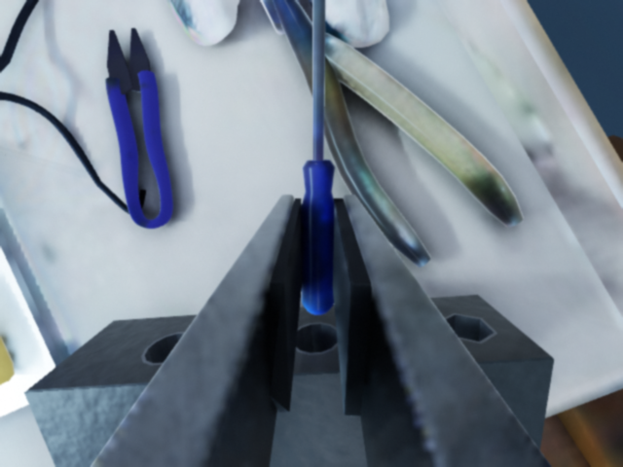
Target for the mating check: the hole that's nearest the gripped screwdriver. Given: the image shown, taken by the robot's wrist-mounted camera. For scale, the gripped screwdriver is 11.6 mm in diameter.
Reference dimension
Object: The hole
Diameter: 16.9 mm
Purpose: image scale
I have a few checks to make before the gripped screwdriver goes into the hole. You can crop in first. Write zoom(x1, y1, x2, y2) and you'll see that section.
zoom(240, 170, 450, 380)
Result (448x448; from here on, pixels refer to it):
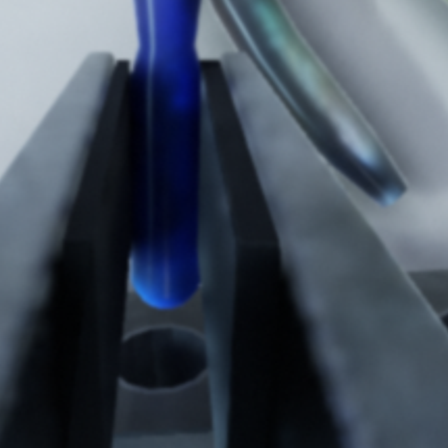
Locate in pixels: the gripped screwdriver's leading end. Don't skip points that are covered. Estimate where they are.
[166, 294]
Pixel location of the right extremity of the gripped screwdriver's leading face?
[195, 293]
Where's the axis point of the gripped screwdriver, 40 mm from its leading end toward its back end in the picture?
[167, 51]
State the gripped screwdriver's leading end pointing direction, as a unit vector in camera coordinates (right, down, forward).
[0.00, 0.94, 0.33]
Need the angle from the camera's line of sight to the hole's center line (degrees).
55°
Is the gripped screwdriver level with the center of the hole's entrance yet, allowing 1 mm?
no
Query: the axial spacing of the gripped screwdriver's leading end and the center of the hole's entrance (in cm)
1.2 cm
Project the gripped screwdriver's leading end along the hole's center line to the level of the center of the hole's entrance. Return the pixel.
[171, 357]
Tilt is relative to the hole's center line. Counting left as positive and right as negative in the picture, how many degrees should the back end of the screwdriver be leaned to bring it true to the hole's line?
5°
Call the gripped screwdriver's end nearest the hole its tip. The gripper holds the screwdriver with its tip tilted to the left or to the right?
The tip is tilted to the left.
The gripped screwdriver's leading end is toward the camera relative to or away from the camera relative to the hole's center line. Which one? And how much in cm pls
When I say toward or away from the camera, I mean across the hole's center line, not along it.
toward, 0.1 cm
